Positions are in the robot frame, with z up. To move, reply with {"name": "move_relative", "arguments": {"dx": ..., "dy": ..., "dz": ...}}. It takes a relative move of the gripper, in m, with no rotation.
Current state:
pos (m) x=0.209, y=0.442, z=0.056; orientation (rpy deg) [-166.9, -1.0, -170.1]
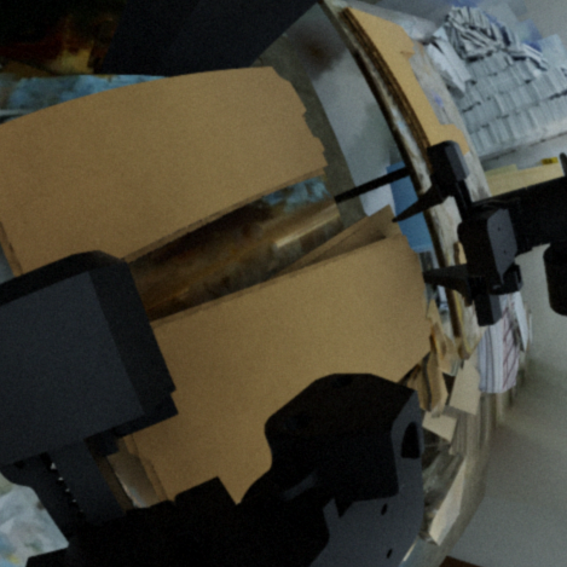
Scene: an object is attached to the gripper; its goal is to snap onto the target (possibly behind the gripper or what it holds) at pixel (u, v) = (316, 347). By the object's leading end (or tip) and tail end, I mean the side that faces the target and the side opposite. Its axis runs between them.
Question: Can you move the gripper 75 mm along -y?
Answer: {"name": "move_relative", "arguments": {"dx": 0.000, "dy": -0.075, "dz": 0.000}}
